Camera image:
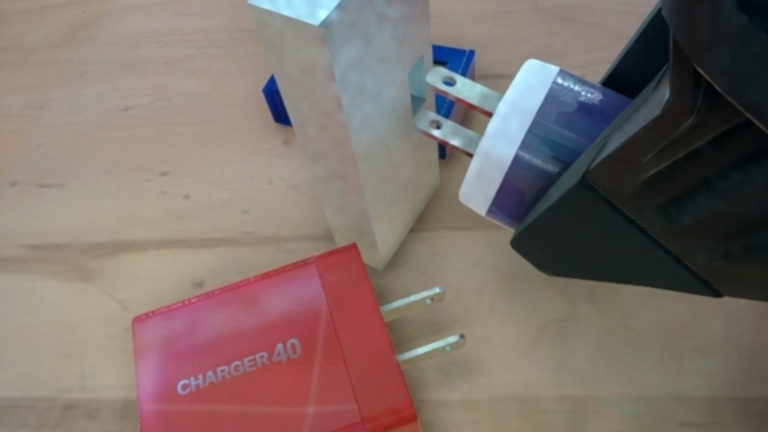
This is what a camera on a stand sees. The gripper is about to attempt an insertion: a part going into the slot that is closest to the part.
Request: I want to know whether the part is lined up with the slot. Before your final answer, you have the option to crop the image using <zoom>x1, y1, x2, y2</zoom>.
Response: <zoom>310, 0, 640, 330</zoom>
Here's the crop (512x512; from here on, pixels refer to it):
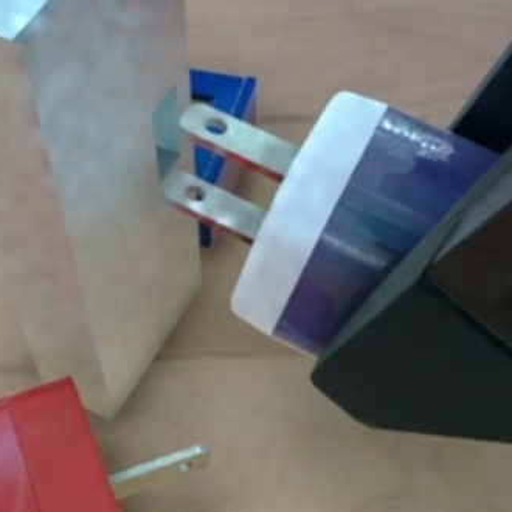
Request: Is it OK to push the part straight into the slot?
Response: Not yet. Swing the part's back end 5° toward the top of the picture and 11° toward the viewer, pivoting on its leading end. Roll it 10° anticlockwise, as seen from its back end. Move the part 2 mm toward the top of the picture and 6 mm away from the viewer. Then push it straight in.
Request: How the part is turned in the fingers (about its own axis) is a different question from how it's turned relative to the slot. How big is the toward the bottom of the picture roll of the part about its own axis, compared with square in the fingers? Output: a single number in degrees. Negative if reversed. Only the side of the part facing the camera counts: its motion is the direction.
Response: 0
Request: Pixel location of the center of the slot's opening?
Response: (167, 135)
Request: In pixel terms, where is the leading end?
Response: (173, 150)
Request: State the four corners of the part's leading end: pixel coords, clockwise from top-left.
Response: (193, 99), (173, 174), (155, 199), (174, 124)
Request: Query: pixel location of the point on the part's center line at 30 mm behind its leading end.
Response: (372, 244)
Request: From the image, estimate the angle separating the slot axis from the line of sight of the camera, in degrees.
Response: 67°
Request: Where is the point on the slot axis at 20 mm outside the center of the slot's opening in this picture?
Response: (292, 179)
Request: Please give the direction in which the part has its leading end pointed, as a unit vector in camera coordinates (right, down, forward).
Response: [-0.88, -0.45, 0.16]
